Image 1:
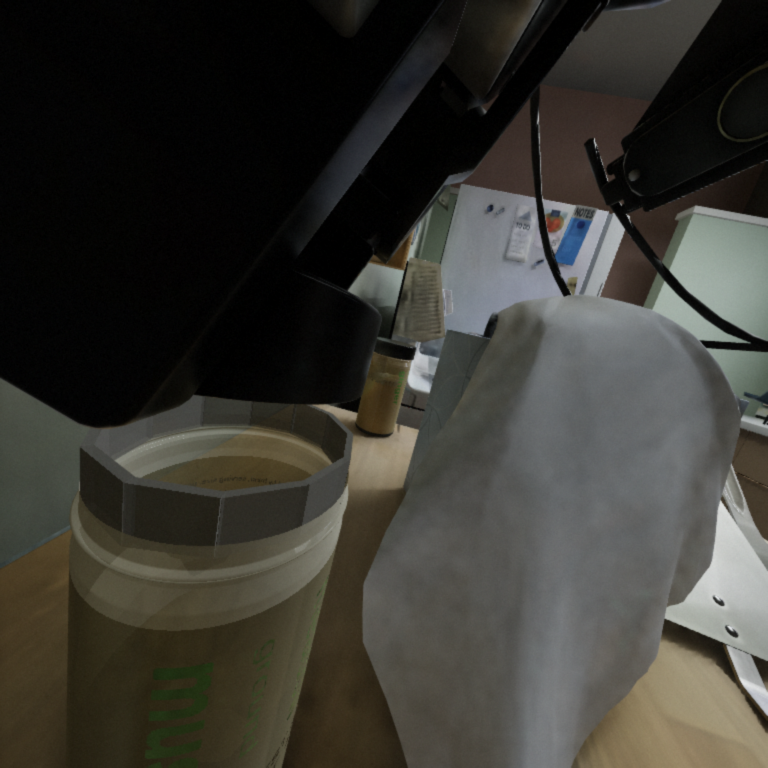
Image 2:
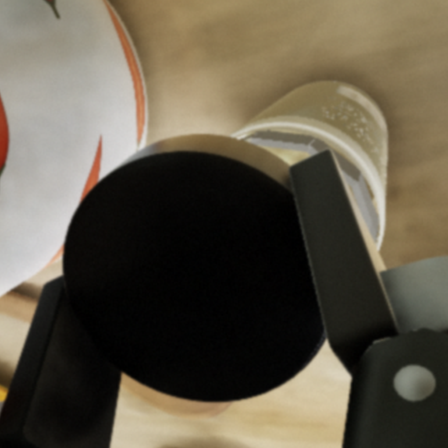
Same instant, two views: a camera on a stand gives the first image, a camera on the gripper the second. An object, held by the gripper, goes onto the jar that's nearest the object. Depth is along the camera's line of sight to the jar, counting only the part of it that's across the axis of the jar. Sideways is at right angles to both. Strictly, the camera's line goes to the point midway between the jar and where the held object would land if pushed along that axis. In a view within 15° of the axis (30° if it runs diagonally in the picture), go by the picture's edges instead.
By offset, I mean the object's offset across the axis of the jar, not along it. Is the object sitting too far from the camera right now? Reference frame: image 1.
No
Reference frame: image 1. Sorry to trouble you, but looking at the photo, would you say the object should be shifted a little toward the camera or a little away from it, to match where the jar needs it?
away
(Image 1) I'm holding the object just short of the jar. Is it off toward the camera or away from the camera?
It's off toward the camera.
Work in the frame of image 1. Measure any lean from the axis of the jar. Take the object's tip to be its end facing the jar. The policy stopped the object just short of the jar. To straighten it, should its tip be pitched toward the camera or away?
Its tip should be pitched away from the camera.
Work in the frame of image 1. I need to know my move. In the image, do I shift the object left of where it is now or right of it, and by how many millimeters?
Right of it, 6.7 mm
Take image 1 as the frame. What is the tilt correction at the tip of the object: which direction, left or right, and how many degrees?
Right, 5°
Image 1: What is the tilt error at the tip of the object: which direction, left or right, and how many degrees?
Left, 5°
